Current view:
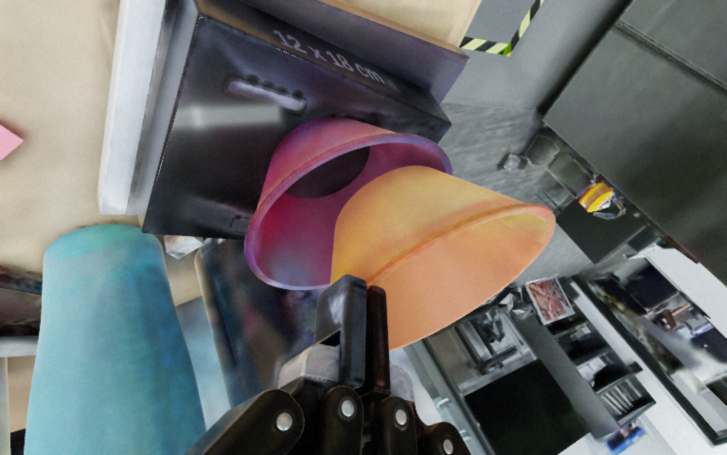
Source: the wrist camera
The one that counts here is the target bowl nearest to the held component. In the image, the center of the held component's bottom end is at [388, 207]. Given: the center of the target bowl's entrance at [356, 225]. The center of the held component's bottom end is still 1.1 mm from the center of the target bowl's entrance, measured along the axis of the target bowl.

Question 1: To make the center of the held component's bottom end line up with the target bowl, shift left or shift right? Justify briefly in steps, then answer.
Leading end at [388, 207], target bowl at [356, 225]
Gap along the axis ≈ 1.1 mm
Pushed straight in, it lands at [387, 206]
Its miss has a component of 36.1 px right
Scale that way ≈ 1.84 px/mm
Offset = 36.1 / 1.84 = 19.6 mm
So: left
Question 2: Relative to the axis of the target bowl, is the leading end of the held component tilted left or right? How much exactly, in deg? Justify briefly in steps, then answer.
Leading end at [388, 207]
50 mm back along its center line: [436, 284]
If it were straight, that would be at [435, 283]
The difference has a component of 0.1 px right
At about 2.11 px/mm, that's 0.1 / 2.11 = 0.0 mm
Its rear end leans asin(0.0 / 50) = 0° that way
So: 0°
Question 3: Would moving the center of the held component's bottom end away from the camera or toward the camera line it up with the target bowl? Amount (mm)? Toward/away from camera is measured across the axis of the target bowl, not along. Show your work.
Leading end at [388, 207], target bowl at [356, 225]
Gap along the axis ≈ 1.1 mm
Pushed straight in, it lands at [387, 206]
Its miss has a component of 1.1 px toward the camera
Scale that way ≈ 0.99 px/mm
Offset = 1.1 / 0.99 = 1.1 mm
So: 1.1 mm away
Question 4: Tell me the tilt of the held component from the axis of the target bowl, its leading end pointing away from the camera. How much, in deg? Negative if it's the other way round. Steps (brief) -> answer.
Leading end at [388, 207]
50 mm back along its center line: [436, 284]
If it were straight, that would be at [435, 283]
The difference has a component of 0.9 px away from the camera
At about 0.73 px/mm, that's 0.9 / 0.73 = 1.2 mm
Its rear end leans asin(1.2 / 50) = 1° that way, so its leading end points toward the camera
So: -1
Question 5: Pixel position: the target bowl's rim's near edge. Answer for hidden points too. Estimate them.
[316, 166]
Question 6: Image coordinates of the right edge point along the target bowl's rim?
[445, 173]
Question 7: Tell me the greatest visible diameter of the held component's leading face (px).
118
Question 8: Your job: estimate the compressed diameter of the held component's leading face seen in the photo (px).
61
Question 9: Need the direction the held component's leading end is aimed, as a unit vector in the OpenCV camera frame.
[-0.42, -0.75, 0.51]
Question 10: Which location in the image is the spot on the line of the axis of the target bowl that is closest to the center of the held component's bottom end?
[357, 227]
